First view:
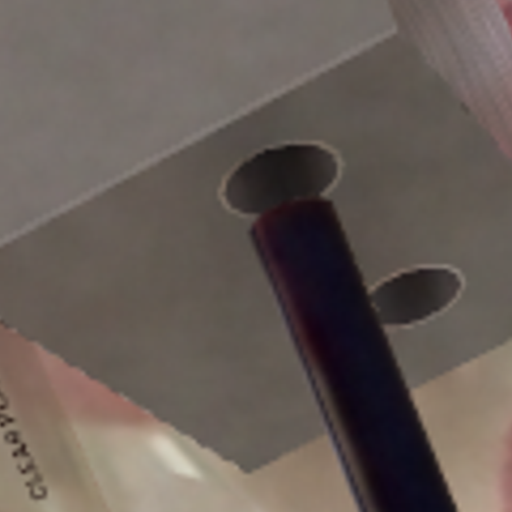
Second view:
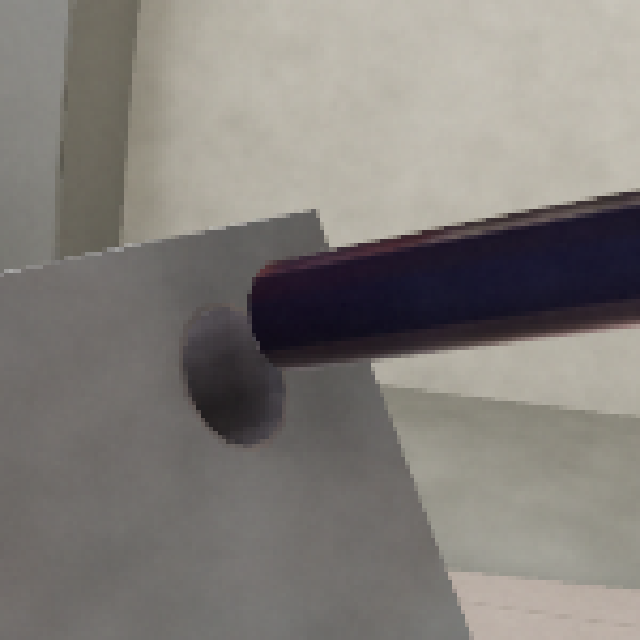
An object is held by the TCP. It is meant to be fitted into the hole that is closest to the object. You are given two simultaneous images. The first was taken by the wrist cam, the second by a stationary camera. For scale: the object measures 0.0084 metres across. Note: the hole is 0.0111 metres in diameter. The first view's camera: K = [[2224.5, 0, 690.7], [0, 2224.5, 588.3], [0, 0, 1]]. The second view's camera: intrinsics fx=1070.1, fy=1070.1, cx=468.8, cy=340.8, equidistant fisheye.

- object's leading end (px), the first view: [289, 216]
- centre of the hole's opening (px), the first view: [281, 180]
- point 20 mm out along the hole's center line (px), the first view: [347, 359]
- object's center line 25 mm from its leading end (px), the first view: [388, 461]
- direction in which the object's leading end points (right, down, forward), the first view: [-0.38, -0.90, 0.18]
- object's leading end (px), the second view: [280, 316]
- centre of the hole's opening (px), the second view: [236, 376]
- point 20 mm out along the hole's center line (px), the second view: [447, 302]
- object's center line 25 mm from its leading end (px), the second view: [590, 265]
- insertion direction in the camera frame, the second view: [-0.83, 0.26, 0.49]
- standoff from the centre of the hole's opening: 6 mm
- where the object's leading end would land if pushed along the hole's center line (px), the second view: [226, 337]
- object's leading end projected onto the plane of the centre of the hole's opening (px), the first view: [270, 164]

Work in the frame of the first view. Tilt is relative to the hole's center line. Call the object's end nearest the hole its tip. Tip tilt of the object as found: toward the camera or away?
As found, the tip is tilted 8.7° toward the camera.

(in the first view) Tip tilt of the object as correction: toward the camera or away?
As correction, the tip should be tilted 8.7° away from the camera.

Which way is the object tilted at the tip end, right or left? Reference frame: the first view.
Left

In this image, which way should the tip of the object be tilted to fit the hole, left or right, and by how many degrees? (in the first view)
Right, 1.5 degrees

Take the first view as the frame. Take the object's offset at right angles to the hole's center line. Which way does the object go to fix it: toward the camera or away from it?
Away from the camera, 3 mm.

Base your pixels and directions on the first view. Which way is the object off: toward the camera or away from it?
Toward the camera, 3 mm.

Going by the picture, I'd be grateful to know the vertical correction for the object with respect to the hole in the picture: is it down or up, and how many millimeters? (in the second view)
Down, 3 mm
